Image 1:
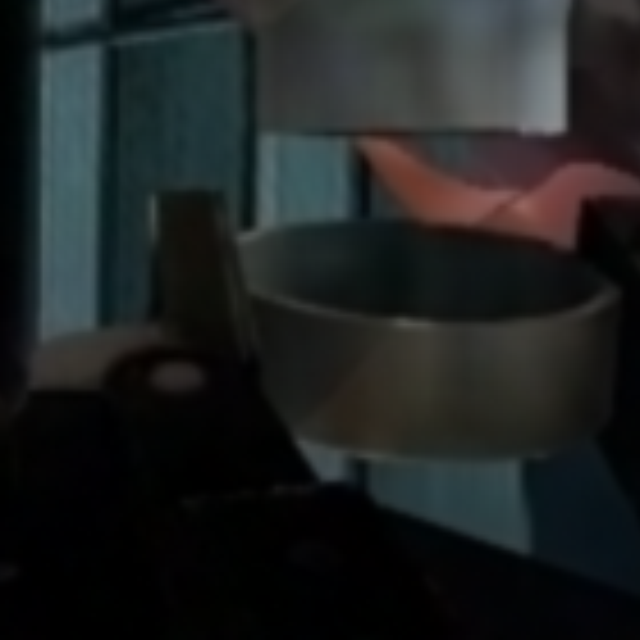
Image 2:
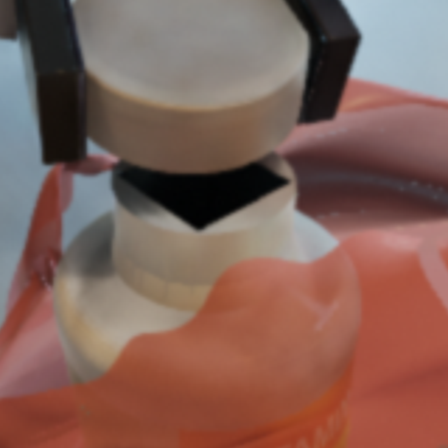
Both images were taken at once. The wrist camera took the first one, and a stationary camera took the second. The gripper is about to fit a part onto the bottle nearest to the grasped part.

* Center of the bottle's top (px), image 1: (409, 133)
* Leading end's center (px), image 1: (412, 266)
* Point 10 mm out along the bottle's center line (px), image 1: (409, 230)
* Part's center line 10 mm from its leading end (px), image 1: (406, 363)
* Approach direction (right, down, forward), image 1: [0.00, -1.00, 0.01]
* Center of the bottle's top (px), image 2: (203, 178)
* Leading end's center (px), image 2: (183, 89)
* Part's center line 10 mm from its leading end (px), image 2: (186, 40)
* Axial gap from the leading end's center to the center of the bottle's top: 13.3 mm
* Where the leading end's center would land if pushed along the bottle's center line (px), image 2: (184, 158)
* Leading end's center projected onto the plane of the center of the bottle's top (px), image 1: (411, 131)

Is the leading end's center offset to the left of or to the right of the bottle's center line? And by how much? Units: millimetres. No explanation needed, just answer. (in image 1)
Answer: 0.2 mm right

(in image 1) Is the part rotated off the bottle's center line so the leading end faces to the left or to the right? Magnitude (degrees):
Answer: 4 deg right

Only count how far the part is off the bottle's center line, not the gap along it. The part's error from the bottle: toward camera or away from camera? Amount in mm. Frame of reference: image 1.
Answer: Toward camera, 7.1 mm.

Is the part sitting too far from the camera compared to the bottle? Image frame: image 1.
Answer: No

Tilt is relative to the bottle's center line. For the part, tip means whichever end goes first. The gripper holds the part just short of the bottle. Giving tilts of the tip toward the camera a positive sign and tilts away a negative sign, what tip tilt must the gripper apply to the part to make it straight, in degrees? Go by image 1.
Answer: -12°

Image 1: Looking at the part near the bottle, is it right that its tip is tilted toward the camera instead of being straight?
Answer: Yes

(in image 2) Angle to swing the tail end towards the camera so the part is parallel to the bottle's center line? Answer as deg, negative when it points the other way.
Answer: -12

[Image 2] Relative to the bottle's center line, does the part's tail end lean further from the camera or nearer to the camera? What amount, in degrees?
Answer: 12 deg nearer
